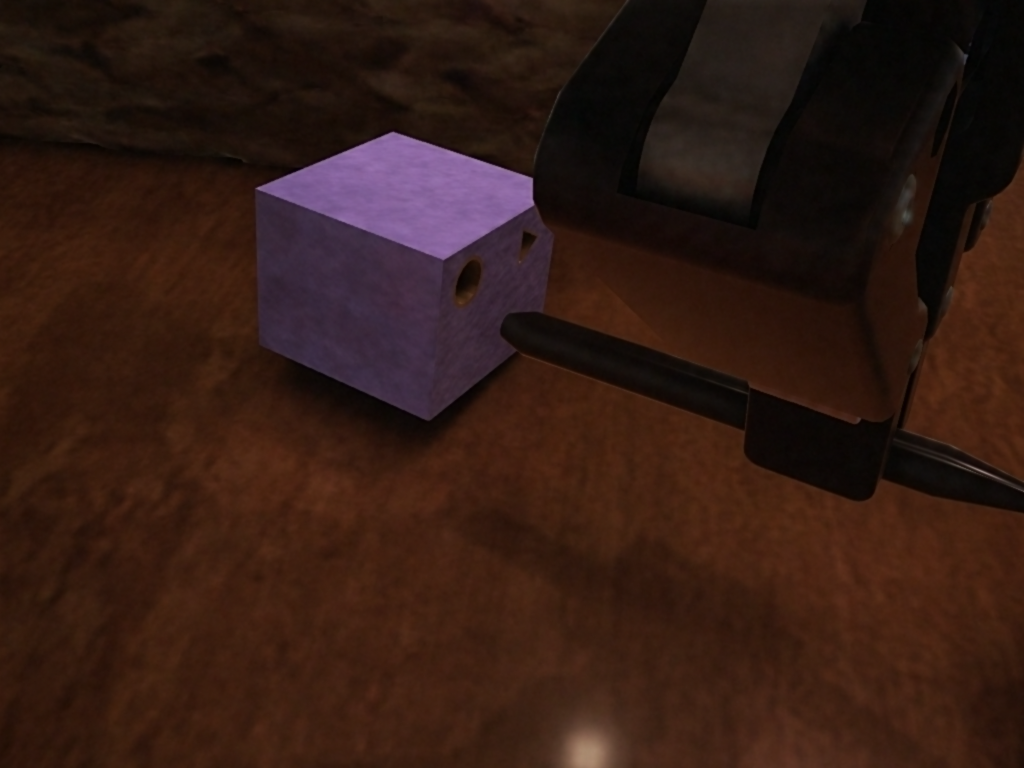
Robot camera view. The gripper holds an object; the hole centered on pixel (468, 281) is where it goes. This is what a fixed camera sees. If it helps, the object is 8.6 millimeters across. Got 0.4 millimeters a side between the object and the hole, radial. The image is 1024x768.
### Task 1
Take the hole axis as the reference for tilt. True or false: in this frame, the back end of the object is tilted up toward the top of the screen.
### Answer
True
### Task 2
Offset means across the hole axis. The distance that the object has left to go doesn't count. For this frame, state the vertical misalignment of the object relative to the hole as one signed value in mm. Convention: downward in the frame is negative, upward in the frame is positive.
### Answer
-5.3 mm
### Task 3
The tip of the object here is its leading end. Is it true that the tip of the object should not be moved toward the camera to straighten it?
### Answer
No
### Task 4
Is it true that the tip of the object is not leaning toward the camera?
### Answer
Yes
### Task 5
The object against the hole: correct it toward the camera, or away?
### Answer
away
